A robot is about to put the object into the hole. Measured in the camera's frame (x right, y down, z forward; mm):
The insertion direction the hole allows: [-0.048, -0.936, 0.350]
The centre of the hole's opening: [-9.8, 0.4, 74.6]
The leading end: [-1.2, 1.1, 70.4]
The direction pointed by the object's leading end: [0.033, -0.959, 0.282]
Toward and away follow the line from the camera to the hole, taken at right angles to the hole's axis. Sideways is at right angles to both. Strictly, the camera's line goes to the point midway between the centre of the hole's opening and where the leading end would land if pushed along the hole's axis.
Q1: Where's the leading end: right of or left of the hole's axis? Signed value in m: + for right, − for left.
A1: +0.0082

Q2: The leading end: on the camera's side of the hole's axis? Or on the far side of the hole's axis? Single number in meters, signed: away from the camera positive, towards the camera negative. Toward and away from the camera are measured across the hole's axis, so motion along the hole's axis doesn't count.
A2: -0.0042

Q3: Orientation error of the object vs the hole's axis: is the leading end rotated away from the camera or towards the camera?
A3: Towards

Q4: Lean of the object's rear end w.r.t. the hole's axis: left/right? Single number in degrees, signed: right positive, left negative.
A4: -4
